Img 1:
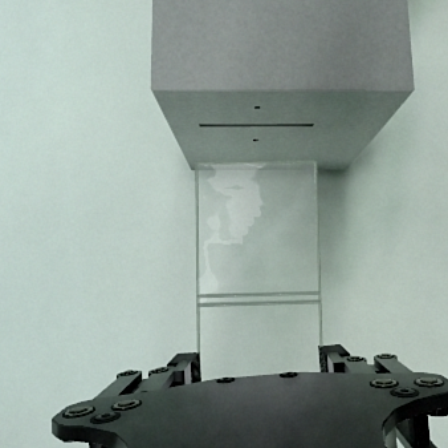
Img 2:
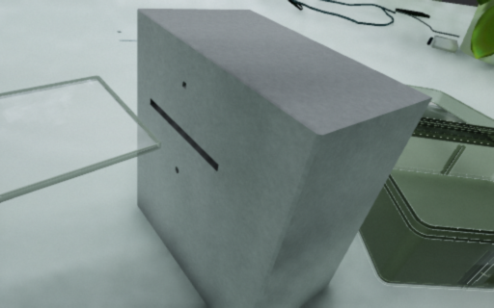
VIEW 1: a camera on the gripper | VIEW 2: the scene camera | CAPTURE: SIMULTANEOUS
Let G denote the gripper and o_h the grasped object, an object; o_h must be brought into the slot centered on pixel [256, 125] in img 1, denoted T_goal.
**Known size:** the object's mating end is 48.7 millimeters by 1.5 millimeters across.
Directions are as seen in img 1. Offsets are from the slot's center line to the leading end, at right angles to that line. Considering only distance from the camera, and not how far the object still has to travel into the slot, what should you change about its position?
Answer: Move it farther from the camera

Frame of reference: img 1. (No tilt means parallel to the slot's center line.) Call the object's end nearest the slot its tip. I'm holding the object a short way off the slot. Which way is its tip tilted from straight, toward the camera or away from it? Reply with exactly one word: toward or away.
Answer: toward

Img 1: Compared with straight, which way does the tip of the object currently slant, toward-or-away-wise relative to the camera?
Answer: Toward the camera
